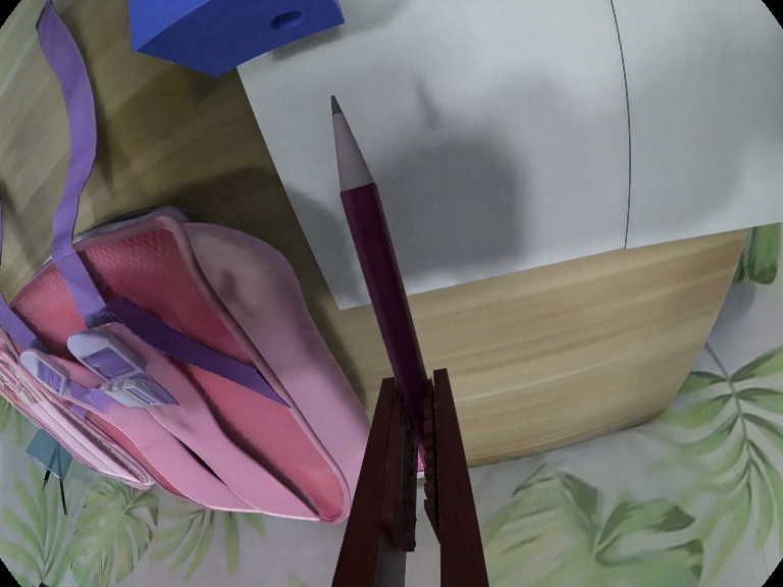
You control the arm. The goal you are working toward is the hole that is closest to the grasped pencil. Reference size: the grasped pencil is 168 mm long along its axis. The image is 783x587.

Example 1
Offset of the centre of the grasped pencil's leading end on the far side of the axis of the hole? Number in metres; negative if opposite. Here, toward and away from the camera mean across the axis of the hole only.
-0.008
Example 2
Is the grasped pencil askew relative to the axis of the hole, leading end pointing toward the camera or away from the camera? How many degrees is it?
away, 1 degree
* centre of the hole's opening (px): (288, 20)
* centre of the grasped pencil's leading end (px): (332, 95)
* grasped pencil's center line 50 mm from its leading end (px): (391, 308)
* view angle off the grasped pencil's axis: 74 degrees
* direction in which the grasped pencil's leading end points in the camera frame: [-0.25, -0.90, -0.35]
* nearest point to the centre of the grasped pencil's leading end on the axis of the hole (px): (312, 110)
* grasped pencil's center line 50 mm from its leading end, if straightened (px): (392, 306)
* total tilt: 1 degree
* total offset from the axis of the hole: 0.009 m
